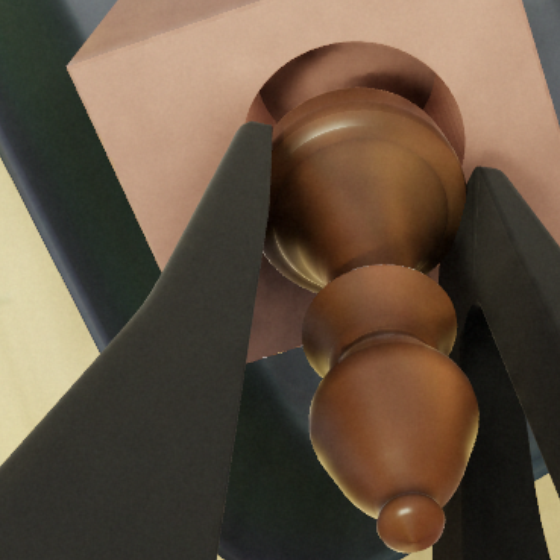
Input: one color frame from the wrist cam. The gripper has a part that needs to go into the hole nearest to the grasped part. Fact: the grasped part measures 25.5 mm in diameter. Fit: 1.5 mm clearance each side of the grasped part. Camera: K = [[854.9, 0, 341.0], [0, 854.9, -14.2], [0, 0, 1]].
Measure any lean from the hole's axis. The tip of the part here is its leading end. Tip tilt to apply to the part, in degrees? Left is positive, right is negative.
-2°

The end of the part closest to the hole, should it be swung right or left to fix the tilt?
It should be swung right.

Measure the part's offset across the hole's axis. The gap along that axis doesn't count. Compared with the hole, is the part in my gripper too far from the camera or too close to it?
It's too far from the camera.

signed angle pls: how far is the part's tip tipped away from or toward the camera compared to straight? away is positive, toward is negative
-2°

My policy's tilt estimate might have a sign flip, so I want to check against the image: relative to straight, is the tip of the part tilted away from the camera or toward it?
The tip is tilted toward the camera.

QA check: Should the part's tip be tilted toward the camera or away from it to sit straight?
The tip should be tilted 2° away from the camera.
